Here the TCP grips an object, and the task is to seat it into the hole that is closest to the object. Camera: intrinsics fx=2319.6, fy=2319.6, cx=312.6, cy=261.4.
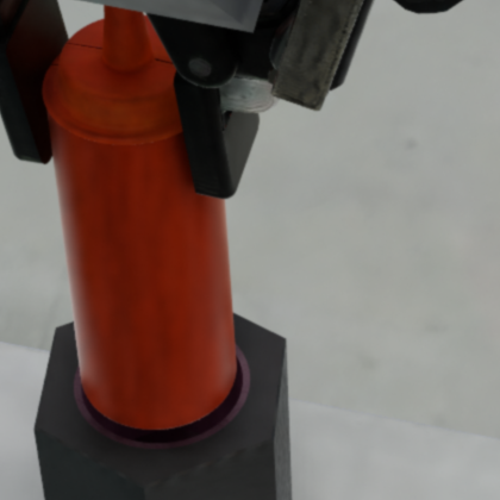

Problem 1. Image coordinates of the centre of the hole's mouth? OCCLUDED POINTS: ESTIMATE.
[161, 381]
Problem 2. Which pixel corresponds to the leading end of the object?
[159, 373]
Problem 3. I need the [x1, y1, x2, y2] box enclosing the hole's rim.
[81, 322, 242, 443]
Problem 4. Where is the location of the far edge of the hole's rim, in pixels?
[156, 322]
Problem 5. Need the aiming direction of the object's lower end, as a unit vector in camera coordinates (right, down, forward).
[0.02, 0.71, 0.71]
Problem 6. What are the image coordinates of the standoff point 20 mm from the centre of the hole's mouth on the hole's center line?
[156, 320]
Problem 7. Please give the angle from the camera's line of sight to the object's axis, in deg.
42.7°
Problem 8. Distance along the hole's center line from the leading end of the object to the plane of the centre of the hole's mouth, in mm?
7.3 mm
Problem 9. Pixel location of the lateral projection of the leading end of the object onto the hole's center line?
[159, 359]
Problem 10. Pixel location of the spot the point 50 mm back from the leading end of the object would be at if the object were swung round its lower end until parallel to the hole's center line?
[143, 211]
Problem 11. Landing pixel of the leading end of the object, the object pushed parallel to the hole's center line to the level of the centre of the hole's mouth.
[161, 394]
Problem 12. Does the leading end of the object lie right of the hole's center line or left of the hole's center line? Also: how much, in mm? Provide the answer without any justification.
left, 0.5 mm
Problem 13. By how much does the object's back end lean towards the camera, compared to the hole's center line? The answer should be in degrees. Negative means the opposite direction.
-0.3
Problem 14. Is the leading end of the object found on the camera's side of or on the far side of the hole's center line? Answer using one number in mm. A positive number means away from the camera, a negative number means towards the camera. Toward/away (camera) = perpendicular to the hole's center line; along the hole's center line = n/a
-4.1
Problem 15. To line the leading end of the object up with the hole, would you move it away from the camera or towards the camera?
away
